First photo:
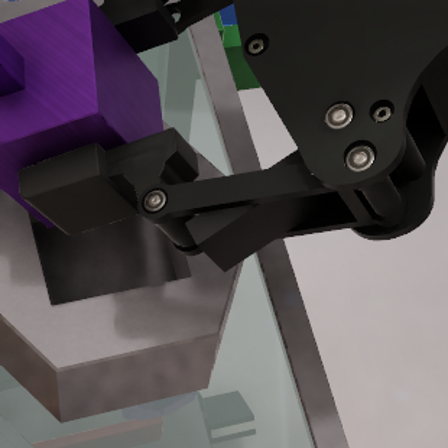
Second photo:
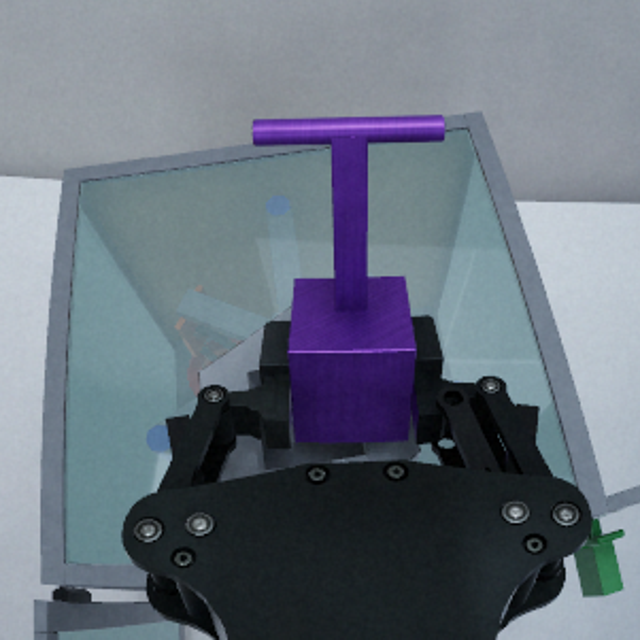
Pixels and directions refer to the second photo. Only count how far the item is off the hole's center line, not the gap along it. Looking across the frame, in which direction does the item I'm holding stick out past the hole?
To the right.
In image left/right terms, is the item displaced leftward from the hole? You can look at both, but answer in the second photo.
No
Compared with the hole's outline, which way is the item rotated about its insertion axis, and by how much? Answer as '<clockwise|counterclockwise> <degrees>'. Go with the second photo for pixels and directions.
clockwise 9
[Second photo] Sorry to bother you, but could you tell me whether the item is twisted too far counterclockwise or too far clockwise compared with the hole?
Clockwise
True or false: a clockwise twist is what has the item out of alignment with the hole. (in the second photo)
True
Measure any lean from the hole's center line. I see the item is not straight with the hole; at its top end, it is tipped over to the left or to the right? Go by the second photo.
It is tipped to the right.
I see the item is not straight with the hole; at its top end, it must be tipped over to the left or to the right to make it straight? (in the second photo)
It must be tipped to the left.
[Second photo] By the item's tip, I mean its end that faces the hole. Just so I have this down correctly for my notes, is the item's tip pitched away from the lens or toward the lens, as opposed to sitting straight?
Toward
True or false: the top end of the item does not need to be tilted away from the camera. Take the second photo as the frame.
True
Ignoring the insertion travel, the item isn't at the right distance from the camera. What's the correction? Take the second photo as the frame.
Move it farther from the camera.
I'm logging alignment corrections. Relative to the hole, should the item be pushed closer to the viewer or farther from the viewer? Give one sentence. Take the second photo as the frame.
It should be pushed farther from the viewer.
